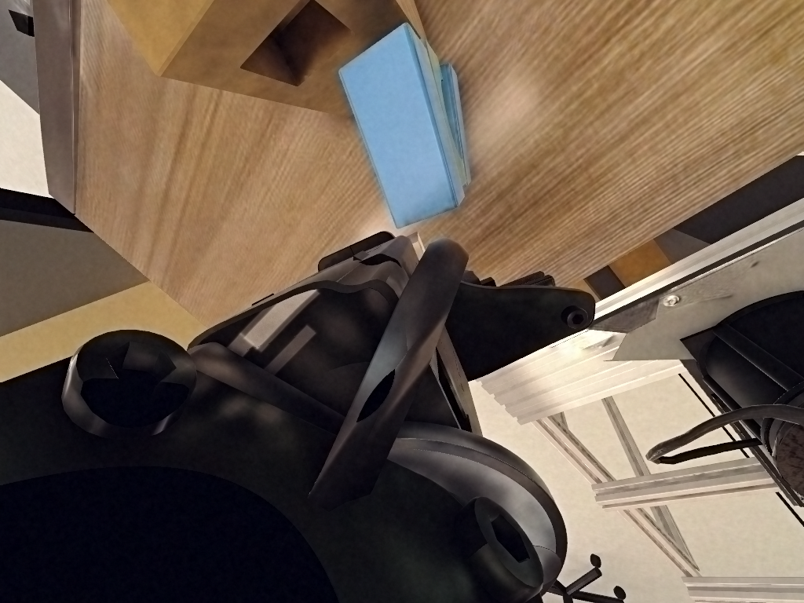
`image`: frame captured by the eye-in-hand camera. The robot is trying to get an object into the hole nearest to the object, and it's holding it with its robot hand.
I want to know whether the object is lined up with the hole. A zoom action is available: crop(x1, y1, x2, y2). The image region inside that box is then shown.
crop(150, 0, 610, 460)
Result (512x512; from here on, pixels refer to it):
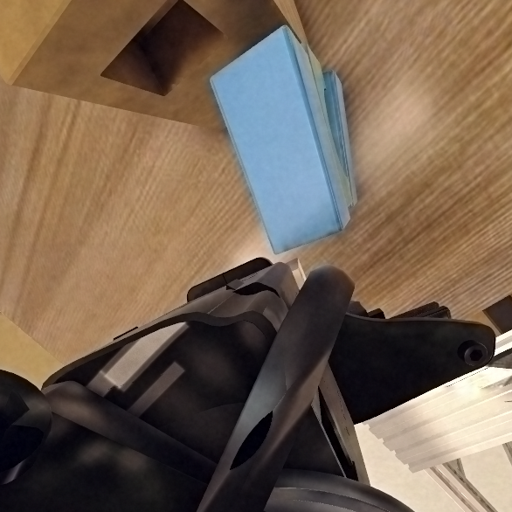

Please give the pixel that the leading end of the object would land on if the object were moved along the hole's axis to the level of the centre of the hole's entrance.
(159, 56)

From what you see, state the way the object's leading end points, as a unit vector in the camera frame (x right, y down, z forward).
[-0.43, -0.84, -0.33]

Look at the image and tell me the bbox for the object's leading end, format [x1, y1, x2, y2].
[229, 257, 298, 300]

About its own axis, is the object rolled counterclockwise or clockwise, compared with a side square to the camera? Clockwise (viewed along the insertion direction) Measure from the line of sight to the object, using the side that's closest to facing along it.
counterclockwise

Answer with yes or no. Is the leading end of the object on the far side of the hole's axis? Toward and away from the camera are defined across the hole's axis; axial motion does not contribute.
no

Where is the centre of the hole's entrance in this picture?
(168, 55)

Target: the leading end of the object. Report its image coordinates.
(266, 276)

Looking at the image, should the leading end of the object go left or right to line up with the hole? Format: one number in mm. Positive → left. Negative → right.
-2.8

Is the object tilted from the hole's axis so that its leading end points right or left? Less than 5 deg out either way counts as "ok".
ok

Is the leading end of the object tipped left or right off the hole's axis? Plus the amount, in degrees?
0 deg

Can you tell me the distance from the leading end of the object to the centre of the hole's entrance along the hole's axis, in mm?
80.6 mm

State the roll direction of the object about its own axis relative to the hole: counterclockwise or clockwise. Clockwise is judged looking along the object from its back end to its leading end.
clockwise

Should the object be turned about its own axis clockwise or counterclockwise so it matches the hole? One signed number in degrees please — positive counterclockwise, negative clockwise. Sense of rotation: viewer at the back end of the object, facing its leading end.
+17

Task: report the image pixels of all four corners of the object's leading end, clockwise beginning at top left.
(241, 283), (297, 257), (298, 267), (229, 300)
